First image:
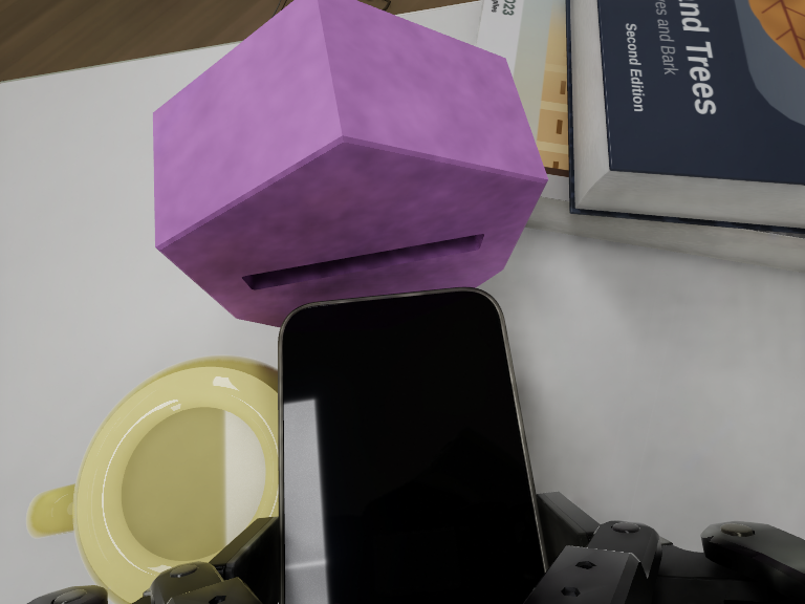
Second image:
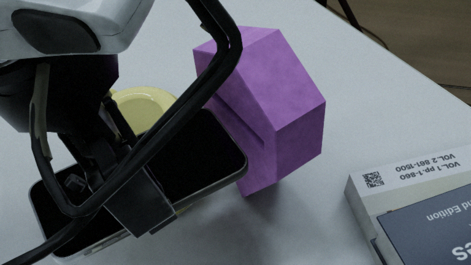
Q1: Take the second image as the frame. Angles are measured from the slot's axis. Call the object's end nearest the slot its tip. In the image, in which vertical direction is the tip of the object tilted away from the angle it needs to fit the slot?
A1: Down
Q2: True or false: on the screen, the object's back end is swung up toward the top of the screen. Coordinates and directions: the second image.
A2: True
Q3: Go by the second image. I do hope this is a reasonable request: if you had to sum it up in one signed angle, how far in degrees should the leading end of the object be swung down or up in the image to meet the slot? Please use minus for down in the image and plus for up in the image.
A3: +5°
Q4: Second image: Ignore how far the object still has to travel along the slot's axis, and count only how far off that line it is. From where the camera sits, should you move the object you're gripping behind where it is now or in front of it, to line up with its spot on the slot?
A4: In front
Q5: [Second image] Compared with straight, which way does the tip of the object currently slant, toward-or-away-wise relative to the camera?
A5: Toward the camera
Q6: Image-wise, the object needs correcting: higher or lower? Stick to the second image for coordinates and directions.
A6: Higher
